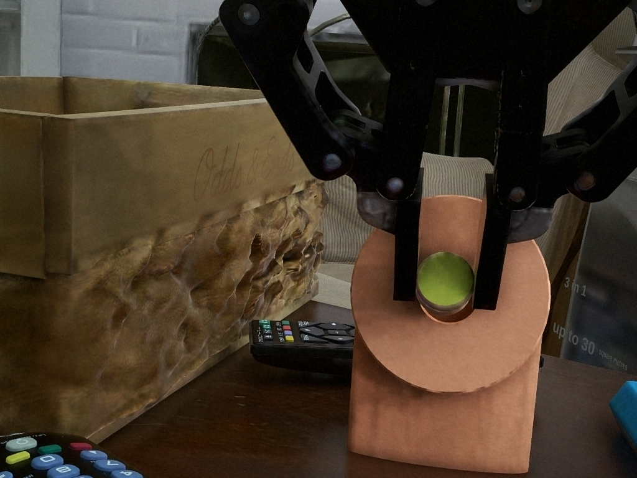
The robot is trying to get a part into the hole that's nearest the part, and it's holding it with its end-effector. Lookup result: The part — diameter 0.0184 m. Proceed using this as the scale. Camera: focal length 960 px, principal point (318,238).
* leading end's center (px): (443,287)
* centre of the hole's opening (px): (448,293)
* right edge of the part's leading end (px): (471,288)
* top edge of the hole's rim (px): (448,263)
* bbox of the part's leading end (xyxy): [414, 259, 471, 316]
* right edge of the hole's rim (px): (479,293)
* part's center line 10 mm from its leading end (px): (444,284)

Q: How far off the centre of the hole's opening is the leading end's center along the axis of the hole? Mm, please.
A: Unclear from nearly end-on: roughly 0 to 32 mm. A look from the side would help.
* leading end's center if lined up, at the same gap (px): (448,293)
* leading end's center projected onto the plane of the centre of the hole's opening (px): (443,287)

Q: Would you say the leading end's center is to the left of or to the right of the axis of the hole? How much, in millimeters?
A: left, 2 mm

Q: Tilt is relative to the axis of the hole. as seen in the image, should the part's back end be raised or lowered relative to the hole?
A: it should be lowered.

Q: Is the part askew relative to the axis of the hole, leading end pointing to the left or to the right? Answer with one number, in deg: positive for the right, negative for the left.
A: -4

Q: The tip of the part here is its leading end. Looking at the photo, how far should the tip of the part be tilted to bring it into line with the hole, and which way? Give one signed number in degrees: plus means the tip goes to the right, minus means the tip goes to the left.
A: 4°

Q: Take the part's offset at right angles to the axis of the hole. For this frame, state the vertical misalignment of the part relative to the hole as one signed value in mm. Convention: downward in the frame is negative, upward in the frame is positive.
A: +2 mm

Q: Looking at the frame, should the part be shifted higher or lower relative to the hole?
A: Lower
